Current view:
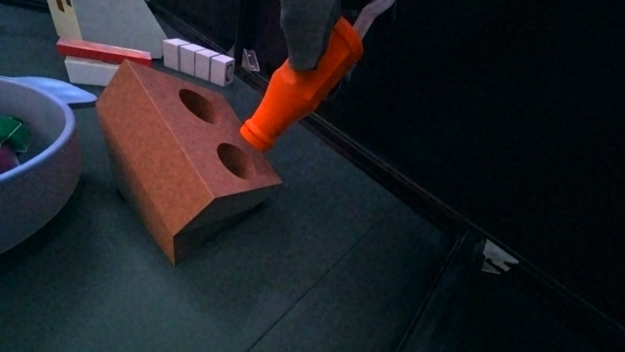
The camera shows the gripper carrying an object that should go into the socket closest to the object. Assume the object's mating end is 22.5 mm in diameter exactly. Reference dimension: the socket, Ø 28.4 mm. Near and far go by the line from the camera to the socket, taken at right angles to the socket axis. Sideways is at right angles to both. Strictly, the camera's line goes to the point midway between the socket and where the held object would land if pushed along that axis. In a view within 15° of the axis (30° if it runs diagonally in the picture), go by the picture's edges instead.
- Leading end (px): (253, 141)
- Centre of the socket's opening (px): (237, 161)
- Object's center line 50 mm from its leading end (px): (311, 72)
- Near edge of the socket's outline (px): (228, 170)
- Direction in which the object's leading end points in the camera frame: [-0.67, 0.71, 0.19]
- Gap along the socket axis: 1.7 cm
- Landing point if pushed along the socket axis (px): (235, 159)
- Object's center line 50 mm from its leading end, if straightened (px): (319, 79)
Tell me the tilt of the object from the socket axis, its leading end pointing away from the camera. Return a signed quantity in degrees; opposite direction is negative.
-9
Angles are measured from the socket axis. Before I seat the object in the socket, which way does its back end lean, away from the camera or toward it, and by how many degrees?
Away from the camera, by 9 degrees.
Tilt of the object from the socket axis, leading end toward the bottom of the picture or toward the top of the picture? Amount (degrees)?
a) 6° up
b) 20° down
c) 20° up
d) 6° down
d
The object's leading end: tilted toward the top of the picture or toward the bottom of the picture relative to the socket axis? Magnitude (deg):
Down, 6°
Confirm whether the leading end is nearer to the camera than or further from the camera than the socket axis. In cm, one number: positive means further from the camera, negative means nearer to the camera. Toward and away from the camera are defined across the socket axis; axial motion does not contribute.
-0.1
